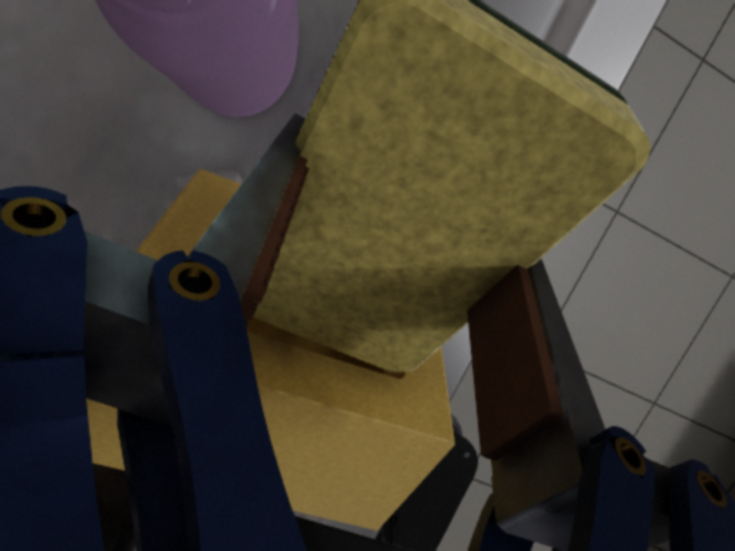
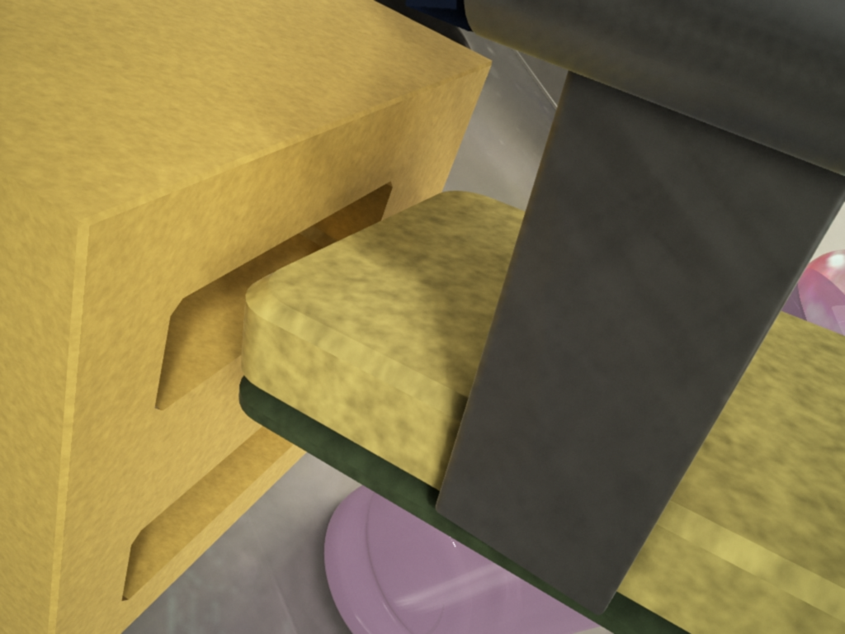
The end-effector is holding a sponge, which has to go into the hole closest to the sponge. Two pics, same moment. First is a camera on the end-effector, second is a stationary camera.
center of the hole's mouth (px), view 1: [320, 329]
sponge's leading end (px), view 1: [324, 320]
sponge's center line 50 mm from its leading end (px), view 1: [403, 214]
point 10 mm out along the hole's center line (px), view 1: [330, 309]
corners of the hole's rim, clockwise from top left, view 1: [238, 280], [403, 335], [405, 381], [220, 323]
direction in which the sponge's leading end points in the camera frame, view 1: [-0.45, 0.59, 0.67]
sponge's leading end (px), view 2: [352, 277]
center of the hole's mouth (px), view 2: [291, 281]
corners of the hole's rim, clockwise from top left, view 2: [172, 304], [395, 178], [365, 266], [152, 417]
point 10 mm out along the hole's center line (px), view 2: [338, 309]
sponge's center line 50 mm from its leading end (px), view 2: [631, 408]
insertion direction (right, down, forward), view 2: [-0.84, -0.51, 0.21]
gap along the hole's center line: 10 mm
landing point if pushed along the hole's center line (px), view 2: [304, 248]
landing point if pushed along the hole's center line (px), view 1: [314, 341]
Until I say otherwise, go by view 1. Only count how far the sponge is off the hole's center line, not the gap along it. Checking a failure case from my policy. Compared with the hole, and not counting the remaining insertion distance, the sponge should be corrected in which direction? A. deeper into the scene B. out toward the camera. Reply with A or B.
A
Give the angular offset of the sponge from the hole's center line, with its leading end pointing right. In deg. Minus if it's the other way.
-6.8
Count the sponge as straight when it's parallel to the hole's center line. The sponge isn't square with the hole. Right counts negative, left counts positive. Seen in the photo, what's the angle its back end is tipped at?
-6.8°
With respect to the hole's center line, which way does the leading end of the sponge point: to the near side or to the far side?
far side
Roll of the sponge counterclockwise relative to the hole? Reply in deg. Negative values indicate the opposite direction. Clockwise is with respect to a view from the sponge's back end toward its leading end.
-0.8
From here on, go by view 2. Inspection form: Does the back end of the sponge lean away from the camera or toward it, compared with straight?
The back end leans 10.1° toward the camera.
